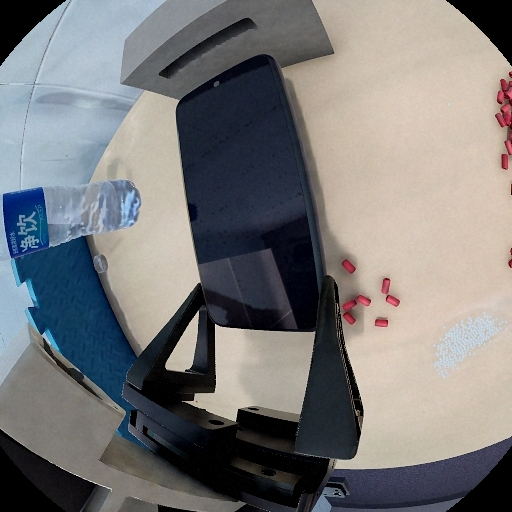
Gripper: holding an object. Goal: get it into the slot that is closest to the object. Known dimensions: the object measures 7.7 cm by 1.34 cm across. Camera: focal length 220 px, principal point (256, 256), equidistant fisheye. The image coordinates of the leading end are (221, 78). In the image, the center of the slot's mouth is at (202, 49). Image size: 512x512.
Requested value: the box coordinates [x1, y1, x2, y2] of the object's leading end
[178, 50, 271, 104]
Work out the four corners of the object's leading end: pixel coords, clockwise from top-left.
(178, 98), (262, 50), (271, 61), (190, 104)
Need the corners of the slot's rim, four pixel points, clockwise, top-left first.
(156, 74), (248, 16), (260, 28), (170, 79)
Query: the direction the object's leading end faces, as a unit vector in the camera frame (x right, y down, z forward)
[-0.18, -0.98, -0.10]
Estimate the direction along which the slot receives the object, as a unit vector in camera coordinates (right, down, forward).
[-0.16, -0.97, -0.20]
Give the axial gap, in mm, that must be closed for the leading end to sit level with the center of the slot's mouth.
22.3 mm
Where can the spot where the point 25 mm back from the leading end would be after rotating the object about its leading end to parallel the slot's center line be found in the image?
(225, 108)
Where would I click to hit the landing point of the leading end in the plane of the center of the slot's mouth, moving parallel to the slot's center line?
(217, 55)
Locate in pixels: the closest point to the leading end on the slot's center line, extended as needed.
(205, 73)
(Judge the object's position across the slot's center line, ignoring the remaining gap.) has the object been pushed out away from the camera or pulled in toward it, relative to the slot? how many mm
pushed out away from the camera, 9.5 mm
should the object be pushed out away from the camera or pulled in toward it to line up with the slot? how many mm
pulled in toward the camera, 9.5 mm
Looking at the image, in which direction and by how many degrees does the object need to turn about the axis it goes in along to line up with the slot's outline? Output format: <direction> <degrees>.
counterclockwise 1.5
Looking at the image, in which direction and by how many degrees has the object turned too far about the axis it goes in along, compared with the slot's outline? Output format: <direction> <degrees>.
clockwise 1.5
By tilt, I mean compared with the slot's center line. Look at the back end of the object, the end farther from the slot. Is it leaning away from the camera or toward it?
Toward it
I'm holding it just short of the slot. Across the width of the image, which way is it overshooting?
To the right.
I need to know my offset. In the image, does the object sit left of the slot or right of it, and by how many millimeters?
Right of it, 9.5 mm
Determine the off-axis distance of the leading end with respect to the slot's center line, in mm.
13.4 mm
